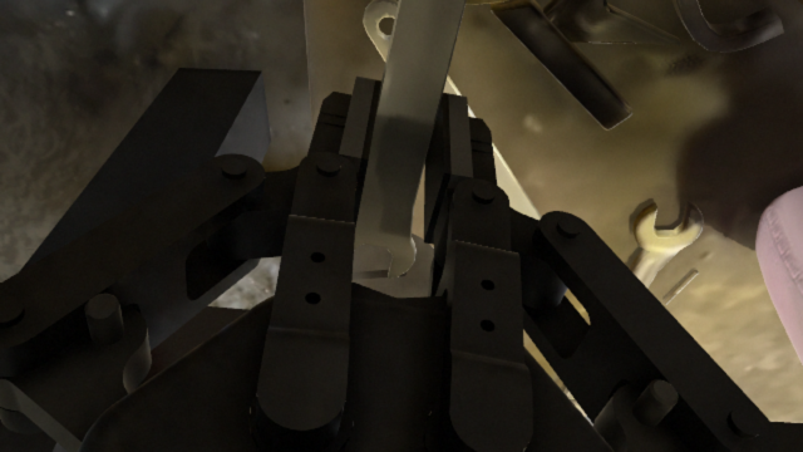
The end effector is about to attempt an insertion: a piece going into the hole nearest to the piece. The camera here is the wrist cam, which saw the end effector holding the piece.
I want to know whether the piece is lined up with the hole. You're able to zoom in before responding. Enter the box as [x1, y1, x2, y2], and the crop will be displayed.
[160, 0, 560, 400]
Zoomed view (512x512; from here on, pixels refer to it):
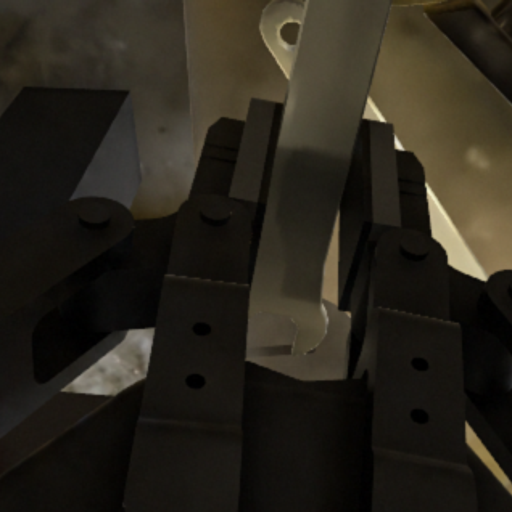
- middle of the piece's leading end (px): [267, 348]
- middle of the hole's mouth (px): [264, 351]
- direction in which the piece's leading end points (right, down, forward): [-0.18, 0.68, 0.71]
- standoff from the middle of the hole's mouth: 6 mm
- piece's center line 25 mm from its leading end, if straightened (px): [250, 274]
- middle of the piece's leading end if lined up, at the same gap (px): [260, 336]
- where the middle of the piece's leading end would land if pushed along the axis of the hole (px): [270, 363]
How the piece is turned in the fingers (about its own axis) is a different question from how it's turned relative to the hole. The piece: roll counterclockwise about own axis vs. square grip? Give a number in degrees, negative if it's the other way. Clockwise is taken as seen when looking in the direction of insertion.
-1
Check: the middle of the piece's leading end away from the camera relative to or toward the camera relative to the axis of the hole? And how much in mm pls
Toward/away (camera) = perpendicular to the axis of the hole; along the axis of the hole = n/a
toward, 5 mm
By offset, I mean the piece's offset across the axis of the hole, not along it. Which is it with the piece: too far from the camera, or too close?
Too close to the camera, 5 mm.
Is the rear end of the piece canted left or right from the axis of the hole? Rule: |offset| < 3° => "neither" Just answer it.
right
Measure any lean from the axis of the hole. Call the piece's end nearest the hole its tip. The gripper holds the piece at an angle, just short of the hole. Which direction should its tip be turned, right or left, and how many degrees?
Right, 16 degrees
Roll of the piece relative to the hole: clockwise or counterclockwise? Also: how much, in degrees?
clockwise, 1°
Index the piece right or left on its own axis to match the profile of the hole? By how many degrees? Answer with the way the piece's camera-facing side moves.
right, 1°
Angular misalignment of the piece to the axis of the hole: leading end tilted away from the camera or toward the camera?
away
